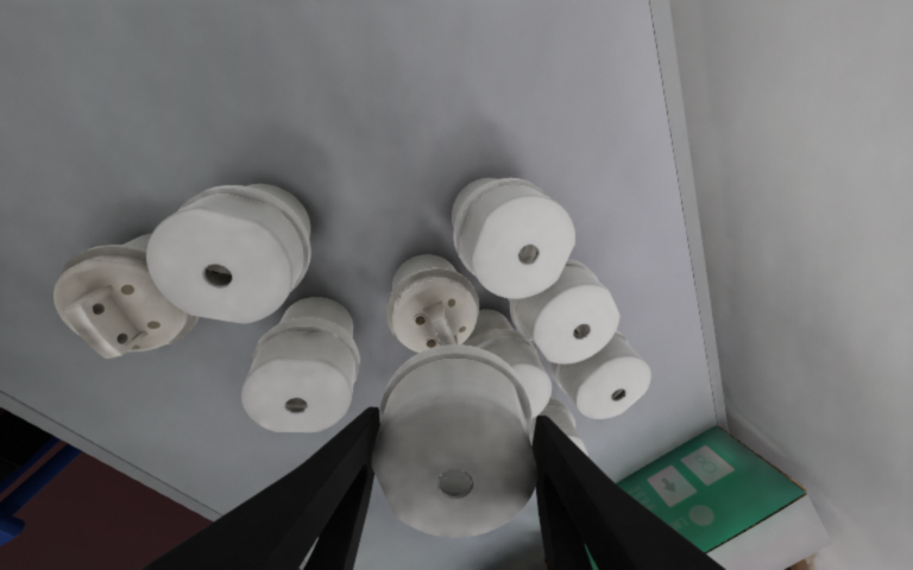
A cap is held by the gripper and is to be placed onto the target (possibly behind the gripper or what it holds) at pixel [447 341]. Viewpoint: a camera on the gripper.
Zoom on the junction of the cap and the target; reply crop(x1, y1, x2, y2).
crop(300, 240, 630, 570)
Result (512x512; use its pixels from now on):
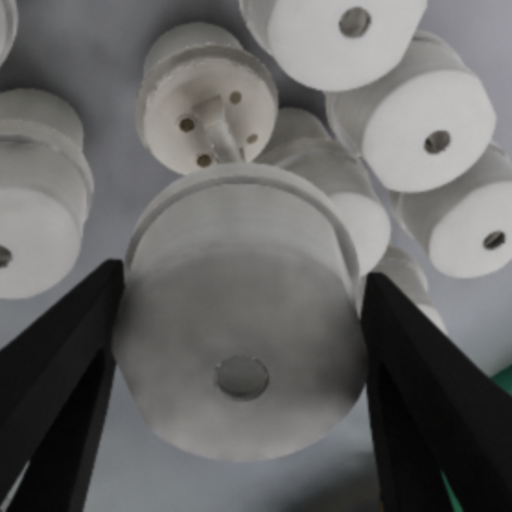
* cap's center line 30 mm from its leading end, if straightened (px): (275, 398)
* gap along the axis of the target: 41 mm
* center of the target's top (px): (228, 157)
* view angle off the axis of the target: 37 degrees
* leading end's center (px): (241, 266)
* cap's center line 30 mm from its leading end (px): (241, 373)
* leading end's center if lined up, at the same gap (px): (261, 263)
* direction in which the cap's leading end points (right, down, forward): [0.00, -0.24, 0.97]
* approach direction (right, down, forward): [-0.20, -0.44, 0.88]
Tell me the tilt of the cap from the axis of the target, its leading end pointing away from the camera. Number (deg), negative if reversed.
15
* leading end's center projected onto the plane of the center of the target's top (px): (214, 159)
